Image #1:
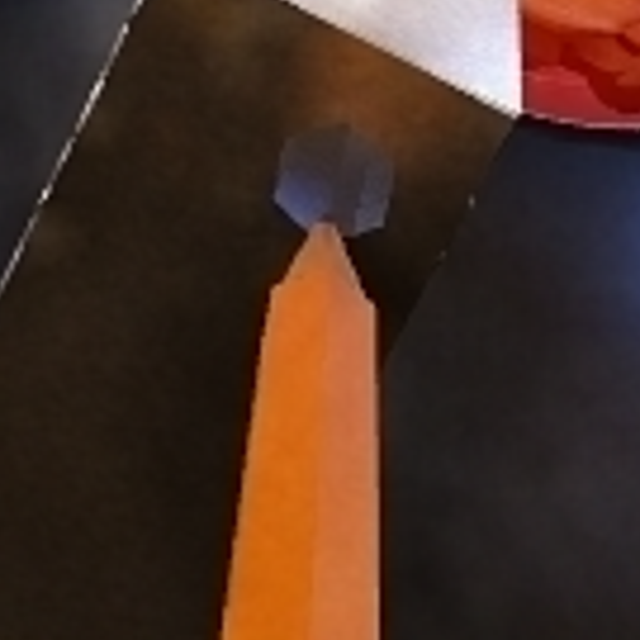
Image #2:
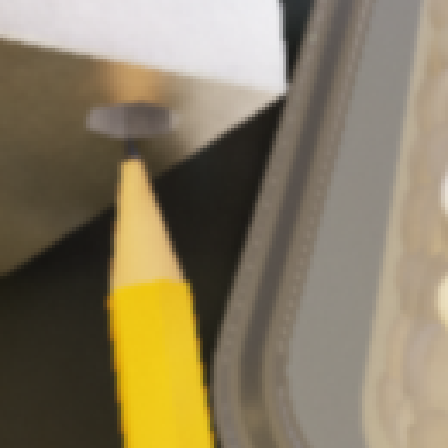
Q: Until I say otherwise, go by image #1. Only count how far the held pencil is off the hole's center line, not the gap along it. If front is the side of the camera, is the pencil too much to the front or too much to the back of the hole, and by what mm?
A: Too much to the back, 2.5 mm.
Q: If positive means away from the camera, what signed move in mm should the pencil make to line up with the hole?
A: -2.5 mm
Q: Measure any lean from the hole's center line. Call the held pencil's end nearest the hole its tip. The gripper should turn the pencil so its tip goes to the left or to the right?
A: So the tip goes to the right.
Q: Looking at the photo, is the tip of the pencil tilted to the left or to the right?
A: To the left.
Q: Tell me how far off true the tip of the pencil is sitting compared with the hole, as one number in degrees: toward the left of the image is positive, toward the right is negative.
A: 5°
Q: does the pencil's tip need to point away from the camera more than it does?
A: no
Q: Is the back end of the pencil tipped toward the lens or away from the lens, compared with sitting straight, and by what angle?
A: Toward the lens, 5°
